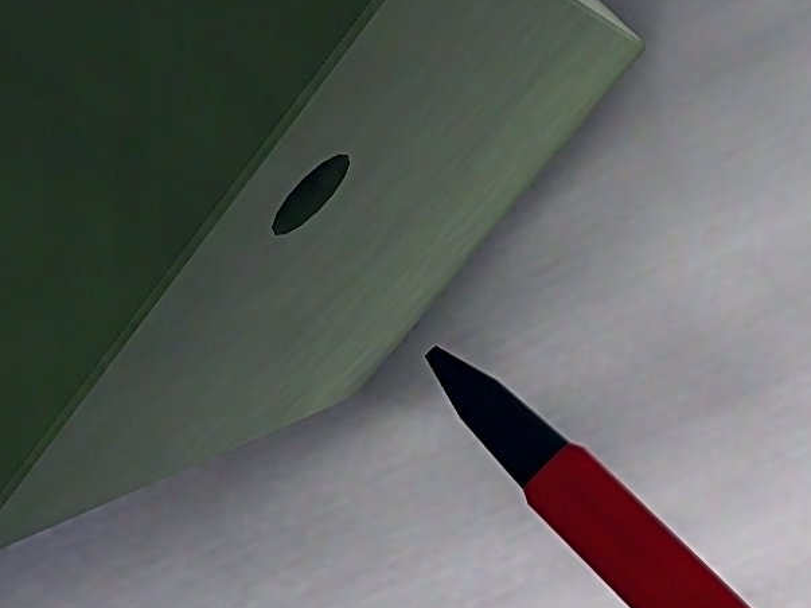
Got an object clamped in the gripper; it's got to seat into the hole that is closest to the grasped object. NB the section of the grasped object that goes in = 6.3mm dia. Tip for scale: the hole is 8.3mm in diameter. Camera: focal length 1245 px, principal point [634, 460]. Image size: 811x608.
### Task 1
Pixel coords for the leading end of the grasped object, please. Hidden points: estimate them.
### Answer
[430, 351]
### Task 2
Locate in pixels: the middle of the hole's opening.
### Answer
[311, 195]
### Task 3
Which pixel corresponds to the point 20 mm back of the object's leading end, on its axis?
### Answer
[623, 542]
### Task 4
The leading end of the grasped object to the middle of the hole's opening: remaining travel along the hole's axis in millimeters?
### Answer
16 mm
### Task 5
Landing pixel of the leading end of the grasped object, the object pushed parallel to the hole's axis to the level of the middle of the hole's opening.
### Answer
[274, 206]
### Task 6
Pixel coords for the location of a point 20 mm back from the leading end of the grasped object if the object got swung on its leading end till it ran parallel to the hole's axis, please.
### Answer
[629, 535]
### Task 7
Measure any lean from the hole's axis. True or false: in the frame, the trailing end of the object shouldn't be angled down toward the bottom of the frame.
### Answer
True
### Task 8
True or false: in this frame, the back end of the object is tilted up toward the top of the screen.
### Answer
False
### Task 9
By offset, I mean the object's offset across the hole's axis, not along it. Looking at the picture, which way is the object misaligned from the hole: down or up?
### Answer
Down
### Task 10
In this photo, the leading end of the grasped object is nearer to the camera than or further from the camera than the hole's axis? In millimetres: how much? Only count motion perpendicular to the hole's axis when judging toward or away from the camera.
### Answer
Nearer, 4 mm
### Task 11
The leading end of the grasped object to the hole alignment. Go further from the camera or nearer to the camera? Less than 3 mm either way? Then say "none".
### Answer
Further
